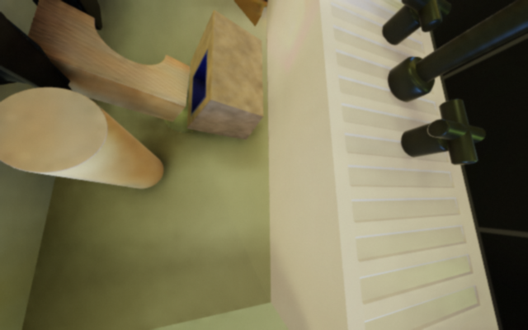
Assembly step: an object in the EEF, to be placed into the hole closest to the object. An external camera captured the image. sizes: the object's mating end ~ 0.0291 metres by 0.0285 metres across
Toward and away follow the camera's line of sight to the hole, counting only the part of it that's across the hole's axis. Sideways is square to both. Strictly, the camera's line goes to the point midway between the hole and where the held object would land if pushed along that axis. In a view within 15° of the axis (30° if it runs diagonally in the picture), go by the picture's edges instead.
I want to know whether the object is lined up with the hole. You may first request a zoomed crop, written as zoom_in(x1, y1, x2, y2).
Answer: zoom_in(0, 0, 260, 260)
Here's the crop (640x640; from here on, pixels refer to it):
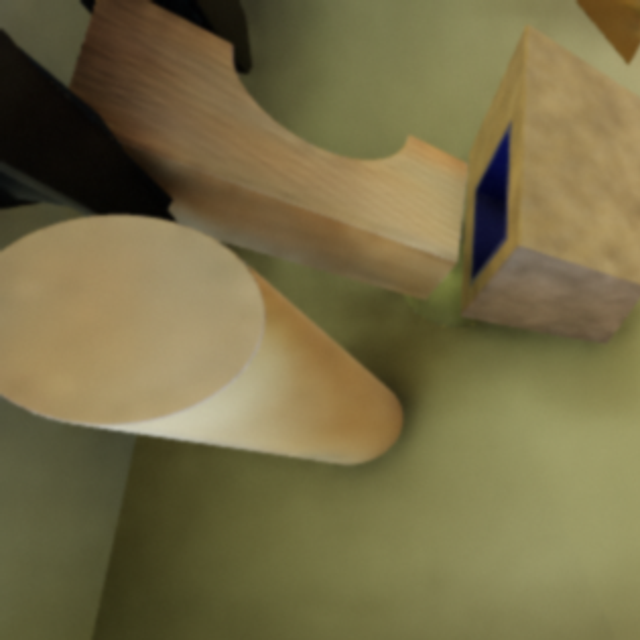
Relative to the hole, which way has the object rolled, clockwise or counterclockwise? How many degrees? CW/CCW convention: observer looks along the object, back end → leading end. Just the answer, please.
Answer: 1° counterclockwise
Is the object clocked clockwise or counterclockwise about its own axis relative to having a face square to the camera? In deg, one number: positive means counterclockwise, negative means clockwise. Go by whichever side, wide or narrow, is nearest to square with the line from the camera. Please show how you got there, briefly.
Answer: Across its leading end, its midline runs from (440, 283) to (451, 191)
Square to the camera, that would run from (433, 286) to (459, 184)
So it's rolled about 31° counterclockwise
Final answer: 31
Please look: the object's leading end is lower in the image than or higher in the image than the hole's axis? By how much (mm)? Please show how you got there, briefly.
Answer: Leading end at (446, 236), hole at (488, 210)
Gap along the axis ≈ 10.3 mm
Pushed straight in, it lands at (483, 247)
Its miss has a component of 37.1 px down in the image
Scale that way ≈ 3.52 px/mm
Offset = 37.1 / 3.52 = 10.5 mm
Final answer: 10.5 mm lower
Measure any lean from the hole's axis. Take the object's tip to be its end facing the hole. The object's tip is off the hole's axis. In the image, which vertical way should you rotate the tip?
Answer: Up
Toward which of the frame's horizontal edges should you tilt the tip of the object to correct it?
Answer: Toward the top edge
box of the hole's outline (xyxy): [471, 129, 508, 280]
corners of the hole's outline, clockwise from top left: (508, 129), (504, 236), (471, 280), (476, 190)
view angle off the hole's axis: 77°
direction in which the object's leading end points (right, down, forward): [0.74, 0.14, 0.66]
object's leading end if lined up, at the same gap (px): (451, 197)
